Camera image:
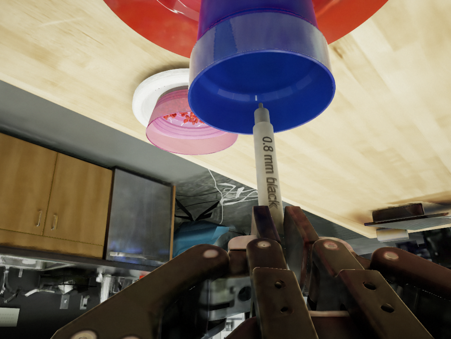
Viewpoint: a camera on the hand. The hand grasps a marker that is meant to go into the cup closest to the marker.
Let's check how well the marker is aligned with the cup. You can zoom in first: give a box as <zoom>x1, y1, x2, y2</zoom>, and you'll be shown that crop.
<zoom>140, 0, 410, 270</zoom>
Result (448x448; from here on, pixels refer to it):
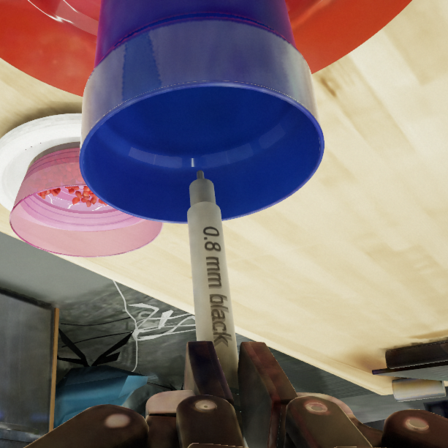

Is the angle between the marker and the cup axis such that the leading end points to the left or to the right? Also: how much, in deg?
1° left

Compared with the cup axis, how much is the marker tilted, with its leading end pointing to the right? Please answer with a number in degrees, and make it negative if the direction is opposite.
-1

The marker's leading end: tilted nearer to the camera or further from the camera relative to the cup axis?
Further

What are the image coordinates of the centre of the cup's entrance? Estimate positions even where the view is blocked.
(200, 165)

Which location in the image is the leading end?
(199, 171)

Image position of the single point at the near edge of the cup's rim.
(195, 86)

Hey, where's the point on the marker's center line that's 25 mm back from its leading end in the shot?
(204, 222)

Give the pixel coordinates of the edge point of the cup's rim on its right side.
(319, 155)

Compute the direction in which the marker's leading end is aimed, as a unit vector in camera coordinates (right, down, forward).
[-0.01, -0.81, 0.59]

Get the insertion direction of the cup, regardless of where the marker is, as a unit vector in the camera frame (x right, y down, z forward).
[-0.02, -0.92, 0.38]

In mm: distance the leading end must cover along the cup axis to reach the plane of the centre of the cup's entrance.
2 mm

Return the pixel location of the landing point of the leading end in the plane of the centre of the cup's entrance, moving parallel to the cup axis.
(199, 165)

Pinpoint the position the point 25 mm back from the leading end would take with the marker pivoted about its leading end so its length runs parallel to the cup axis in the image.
(203, 232)
